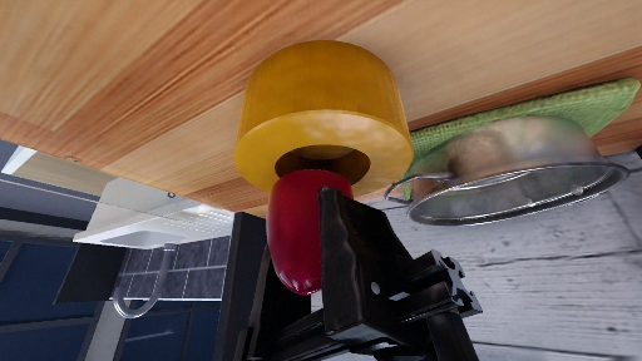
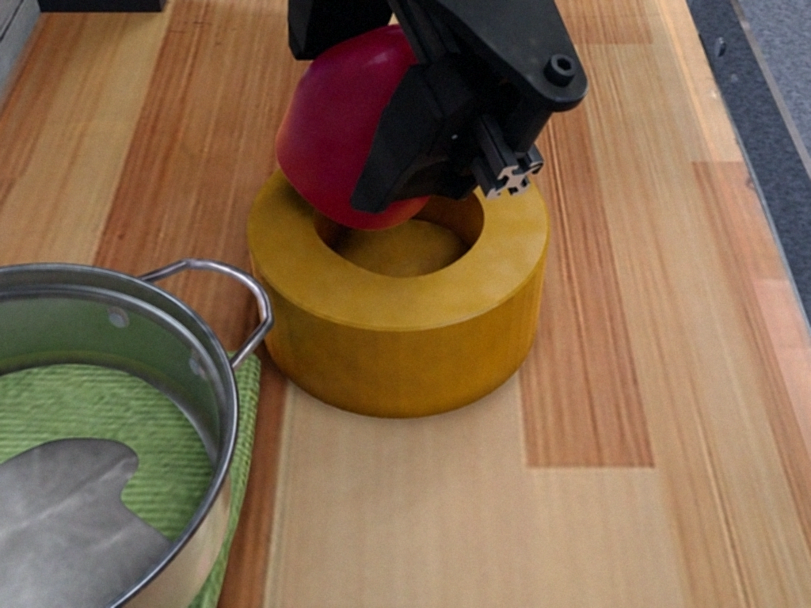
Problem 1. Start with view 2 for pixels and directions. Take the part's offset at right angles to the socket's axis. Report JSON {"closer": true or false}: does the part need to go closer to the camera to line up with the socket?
{"closer": true}

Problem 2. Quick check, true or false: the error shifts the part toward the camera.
False

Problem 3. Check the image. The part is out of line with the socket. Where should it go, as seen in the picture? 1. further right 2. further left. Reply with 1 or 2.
1

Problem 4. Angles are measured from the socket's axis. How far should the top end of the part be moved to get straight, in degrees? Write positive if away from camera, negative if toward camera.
+12°

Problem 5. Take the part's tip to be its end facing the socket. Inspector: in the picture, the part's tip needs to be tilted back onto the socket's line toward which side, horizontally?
Right

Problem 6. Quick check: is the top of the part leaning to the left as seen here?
No.
